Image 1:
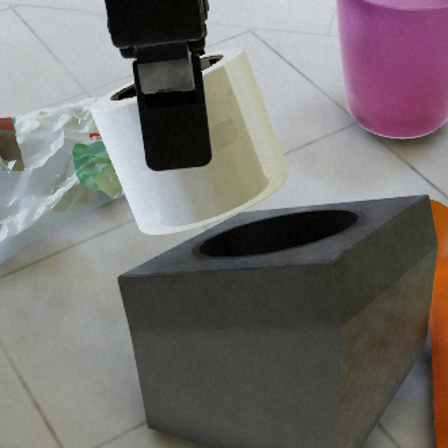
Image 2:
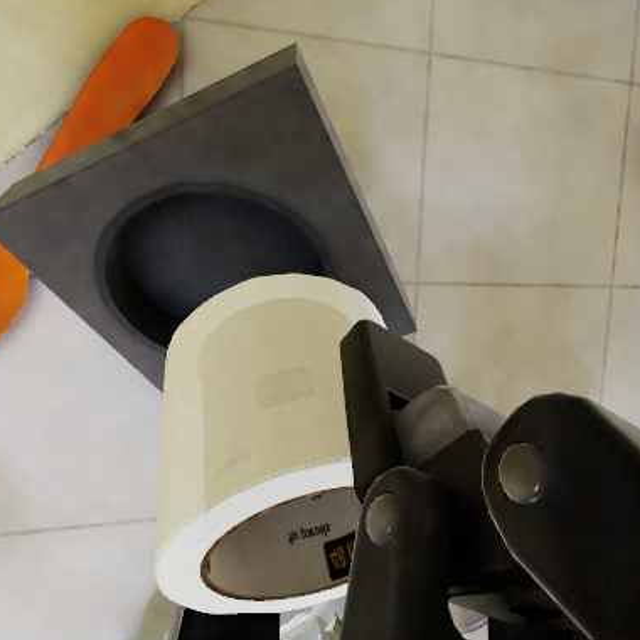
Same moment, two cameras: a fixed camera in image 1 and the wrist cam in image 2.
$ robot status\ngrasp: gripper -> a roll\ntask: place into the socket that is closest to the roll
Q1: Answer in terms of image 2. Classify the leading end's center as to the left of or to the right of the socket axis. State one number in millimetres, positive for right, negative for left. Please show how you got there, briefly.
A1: Leading end at (281, 360), socket at (219, 289)
Gap along the axis ≈ 16.6 mm
Pushed straight in, it lands at (282, 317)
Its miss has a component of 66.1 px right
Scale that way ≈ 3.56 px/mm
Offset = 66.1 / 3.56 = 18.6 mm
Answer: 18.6

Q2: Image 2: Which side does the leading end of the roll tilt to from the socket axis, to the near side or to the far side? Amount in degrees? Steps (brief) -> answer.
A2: Leading end at (281, 360)
30 mm back along its center line: (301, 462)
If it were straight, that would be at (277, 465)
The difference has a component of 2.6 px to the near side
At about 2.59 px/mm, that's 2.6 / 2.59 = 1.0 mm
Its rear end leans asin(1.0 / 30) = 2° that way, so its leading end points to the far side
Answer: Far side, 2°

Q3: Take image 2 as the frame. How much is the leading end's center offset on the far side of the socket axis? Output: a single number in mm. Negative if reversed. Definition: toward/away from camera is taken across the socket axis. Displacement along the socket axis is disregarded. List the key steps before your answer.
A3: Image 2: leading end at (281, 360), socket at (219, 289)
Image 1: leading end at (214, 200), socket at (278, 232)
Let g be the gap along the axis, d the offset away from image 2's camera, and s the offset to the right in image 2
s ≈ 18.6 mm
In image 2 it looks 15.5 mm out along the axis: 0.65 g + 0.76 d - 0.08 s = 15.5
In image 1 it looks 16.2 mm out along the axis: 0.98 g + 0.19 d - 0.08 s = 16.2
Solving: g = 16.4 mm, d = 8.3 mm
Answer: 8.3
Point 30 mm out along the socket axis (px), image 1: (261, 152)
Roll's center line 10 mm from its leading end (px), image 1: (204, 175)
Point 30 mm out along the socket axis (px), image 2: (201, 373)
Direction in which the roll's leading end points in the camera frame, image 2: [-0.23, -0.60, 0.76]
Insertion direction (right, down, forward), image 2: [-0.06, -0.62, 0.78]
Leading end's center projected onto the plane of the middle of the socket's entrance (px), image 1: (224, 243)

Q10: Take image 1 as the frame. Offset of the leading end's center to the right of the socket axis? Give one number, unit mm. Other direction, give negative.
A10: -20.4

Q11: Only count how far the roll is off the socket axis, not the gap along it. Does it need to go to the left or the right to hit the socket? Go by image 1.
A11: right
